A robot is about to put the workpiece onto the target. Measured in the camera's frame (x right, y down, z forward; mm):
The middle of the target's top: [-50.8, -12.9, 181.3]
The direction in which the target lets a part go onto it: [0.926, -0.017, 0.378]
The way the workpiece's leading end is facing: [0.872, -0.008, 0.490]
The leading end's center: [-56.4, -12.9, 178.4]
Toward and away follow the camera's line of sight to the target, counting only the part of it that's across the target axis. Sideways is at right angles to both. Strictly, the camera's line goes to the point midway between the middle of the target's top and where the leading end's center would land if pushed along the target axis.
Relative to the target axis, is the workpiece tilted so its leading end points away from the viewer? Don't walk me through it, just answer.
yes

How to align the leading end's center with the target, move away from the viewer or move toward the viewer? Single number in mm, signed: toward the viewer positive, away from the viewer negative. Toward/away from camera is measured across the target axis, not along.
-0.6

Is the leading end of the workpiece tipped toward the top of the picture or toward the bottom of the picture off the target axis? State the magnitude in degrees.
down, 1°
